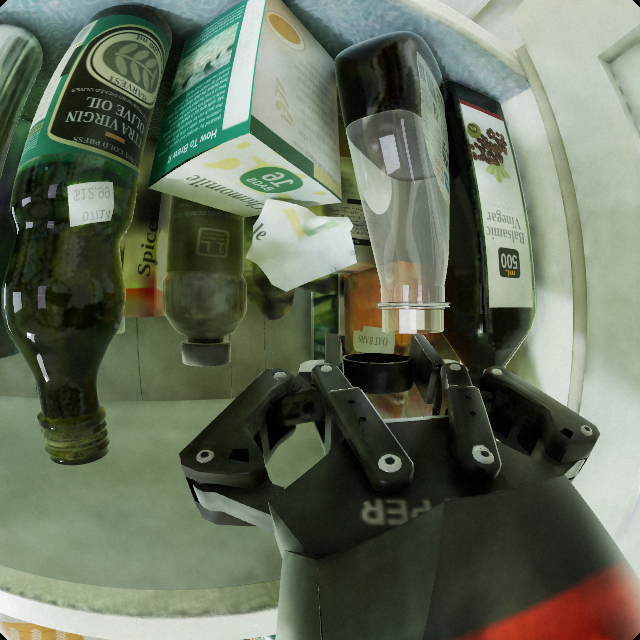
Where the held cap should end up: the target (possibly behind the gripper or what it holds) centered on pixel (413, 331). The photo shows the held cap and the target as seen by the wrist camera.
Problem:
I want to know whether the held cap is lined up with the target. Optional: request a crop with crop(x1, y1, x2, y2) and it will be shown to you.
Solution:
crop(260, 240, 480, 460)
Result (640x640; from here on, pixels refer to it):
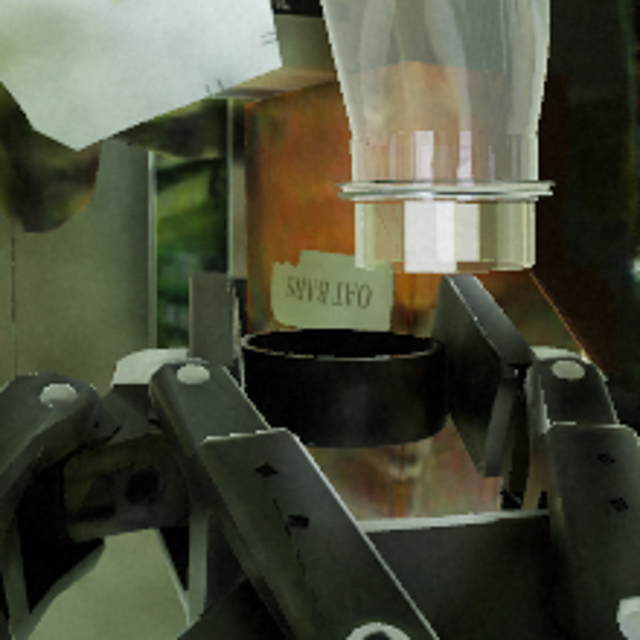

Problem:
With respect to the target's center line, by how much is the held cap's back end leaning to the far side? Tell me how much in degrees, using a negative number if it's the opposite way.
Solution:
1

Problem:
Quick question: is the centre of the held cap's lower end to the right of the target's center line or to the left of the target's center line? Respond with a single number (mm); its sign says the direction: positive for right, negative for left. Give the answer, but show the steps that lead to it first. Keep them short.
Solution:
Leading end at (341, 340), target at (445, 266)
Gap along the axis ≈ 13.2 mm
Pushed straight on, it lands at (341, 267)
Its miss has a component of 103.6 px left
Scale that way ≈ 5.46 px/mm
Offset = 103.6 / 5.46 = 19.0 mm
Answer: -19.0

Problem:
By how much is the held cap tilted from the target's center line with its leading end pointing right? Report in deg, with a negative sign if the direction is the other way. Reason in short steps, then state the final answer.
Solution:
Leading end at (341, 340)
10 mm back along its center line: (340, 394)
If it were straight, that would be at (340, 394)
The difference has a component of 0.2 px left
At about 5.45 px/mm, that's 0.2 / 5.45 = 0.0 mm
Its back end leans asin(0.0 / 10) = 0° that way
Answer: 0
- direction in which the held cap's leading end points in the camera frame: [-0.01, -1.00, -0.03]
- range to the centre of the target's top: 16.7 cm
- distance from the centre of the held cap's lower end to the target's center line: 19.6 mm
